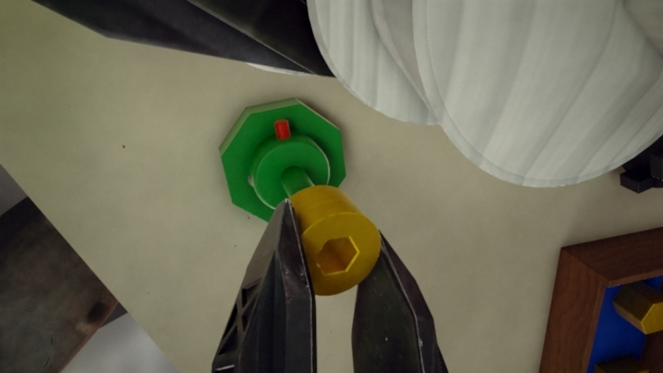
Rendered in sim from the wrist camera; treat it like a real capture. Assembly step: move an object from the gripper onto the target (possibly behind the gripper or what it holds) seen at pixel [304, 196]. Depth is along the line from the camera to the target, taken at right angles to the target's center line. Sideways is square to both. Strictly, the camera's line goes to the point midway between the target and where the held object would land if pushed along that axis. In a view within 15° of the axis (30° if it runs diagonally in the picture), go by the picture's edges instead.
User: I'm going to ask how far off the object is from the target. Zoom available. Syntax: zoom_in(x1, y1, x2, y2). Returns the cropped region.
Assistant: zoom_in(250, 150, 380, 280)
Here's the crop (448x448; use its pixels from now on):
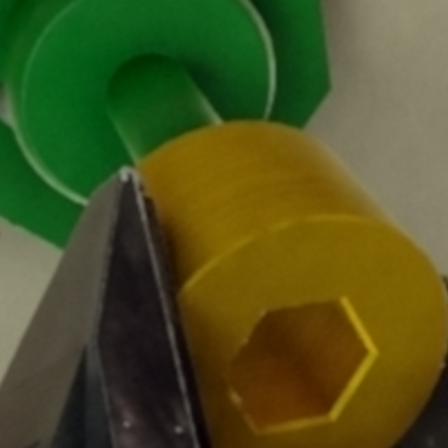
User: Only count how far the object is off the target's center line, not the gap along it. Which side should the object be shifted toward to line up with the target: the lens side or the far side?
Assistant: the lens side
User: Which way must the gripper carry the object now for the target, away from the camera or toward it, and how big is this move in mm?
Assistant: Toward the camera, 1.5 mm.
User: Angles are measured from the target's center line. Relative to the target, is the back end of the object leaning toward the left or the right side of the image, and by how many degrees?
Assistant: Toward the right side, 3 degrees
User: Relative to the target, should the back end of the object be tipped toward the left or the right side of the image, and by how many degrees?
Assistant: Toward the left side, 3 degrees
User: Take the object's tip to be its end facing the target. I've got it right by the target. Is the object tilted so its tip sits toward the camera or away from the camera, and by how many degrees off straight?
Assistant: Tip toward the camera, 6°
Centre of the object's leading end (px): (223, 258)
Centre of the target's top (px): (188, 159)
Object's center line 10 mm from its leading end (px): (266, 319)
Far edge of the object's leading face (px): (284, 359)
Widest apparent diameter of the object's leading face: 307 px
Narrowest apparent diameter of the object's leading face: 246 px
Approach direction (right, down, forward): [-0.29, -0.37, 0.89]
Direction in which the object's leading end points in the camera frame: [-0.37, -0.42, 0.83]
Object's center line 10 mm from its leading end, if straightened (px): (256, 313)
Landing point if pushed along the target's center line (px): (178, 181)
